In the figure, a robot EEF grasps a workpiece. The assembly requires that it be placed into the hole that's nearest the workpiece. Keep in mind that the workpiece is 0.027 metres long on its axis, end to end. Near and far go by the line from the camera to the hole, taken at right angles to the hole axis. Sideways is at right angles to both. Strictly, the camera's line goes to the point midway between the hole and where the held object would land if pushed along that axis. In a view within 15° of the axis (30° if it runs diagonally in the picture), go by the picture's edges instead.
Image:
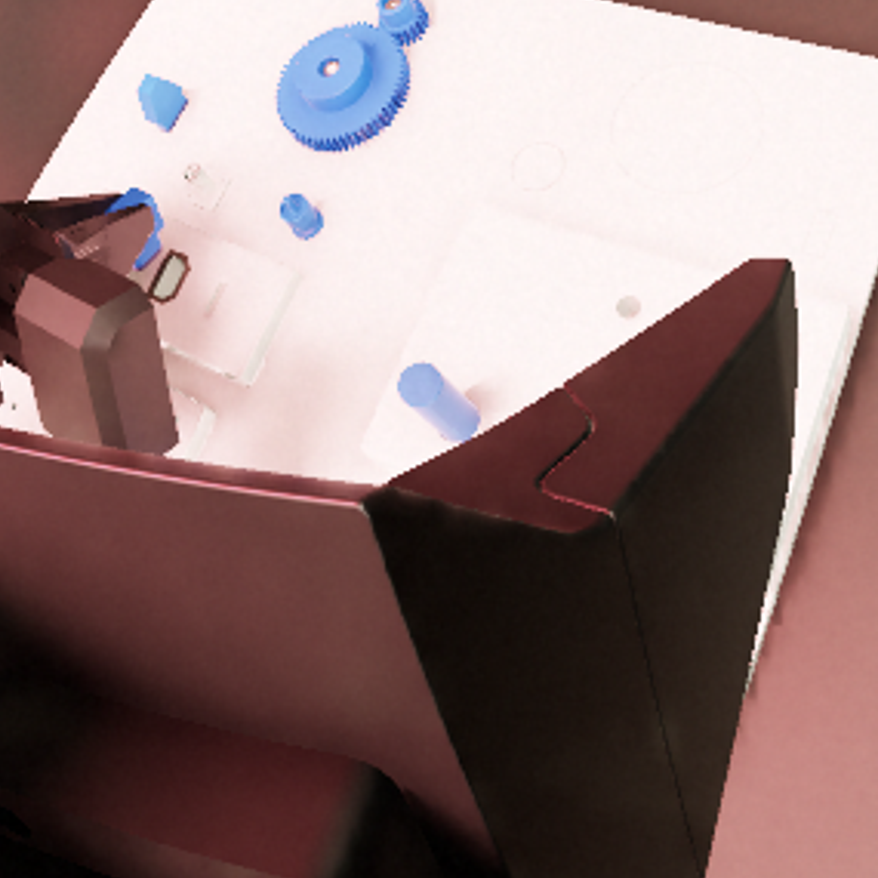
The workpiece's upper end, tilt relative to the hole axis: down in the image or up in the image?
Up
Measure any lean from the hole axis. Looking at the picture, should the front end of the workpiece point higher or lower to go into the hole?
higher
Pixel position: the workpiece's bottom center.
[147, 257]
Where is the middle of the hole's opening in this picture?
[169, 277]
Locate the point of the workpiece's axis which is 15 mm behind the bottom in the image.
[135, 229]
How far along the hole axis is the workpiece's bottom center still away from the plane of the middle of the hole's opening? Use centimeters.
1.9 cm
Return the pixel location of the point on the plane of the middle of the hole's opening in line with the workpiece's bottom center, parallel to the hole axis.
[170, 278]
